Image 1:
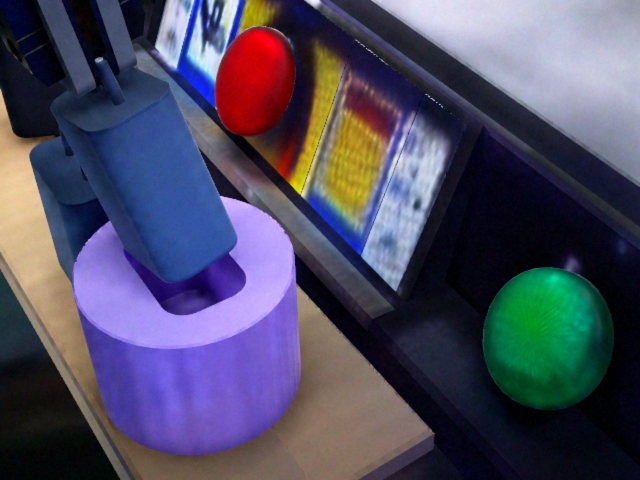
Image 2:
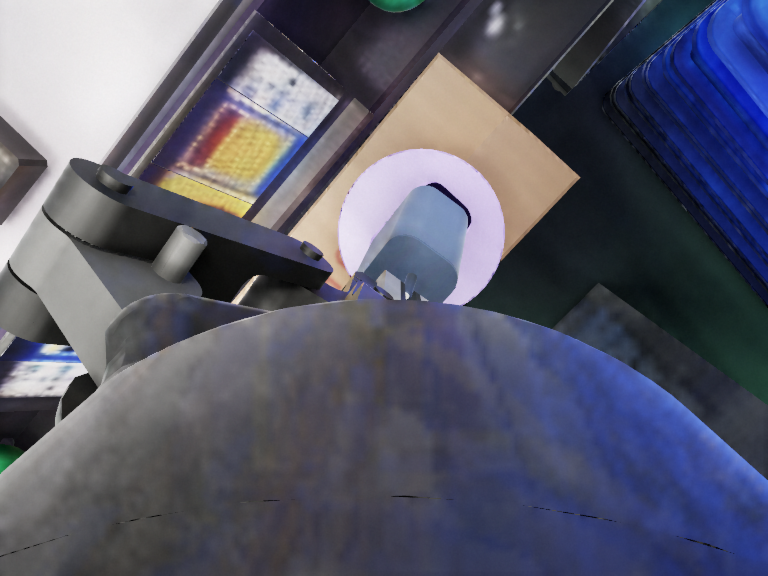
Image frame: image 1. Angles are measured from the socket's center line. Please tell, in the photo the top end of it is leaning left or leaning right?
left
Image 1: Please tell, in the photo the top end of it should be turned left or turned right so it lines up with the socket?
right
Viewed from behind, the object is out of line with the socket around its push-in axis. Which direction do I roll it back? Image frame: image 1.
Clockwise
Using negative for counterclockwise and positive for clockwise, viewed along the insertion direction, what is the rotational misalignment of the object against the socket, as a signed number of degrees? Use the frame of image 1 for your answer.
-4°
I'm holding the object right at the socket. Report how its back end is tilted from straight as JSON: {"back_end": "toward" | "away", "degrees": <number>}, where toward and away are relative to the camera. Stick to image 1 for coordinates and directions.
{"back_end": "away", "degrees": 11}
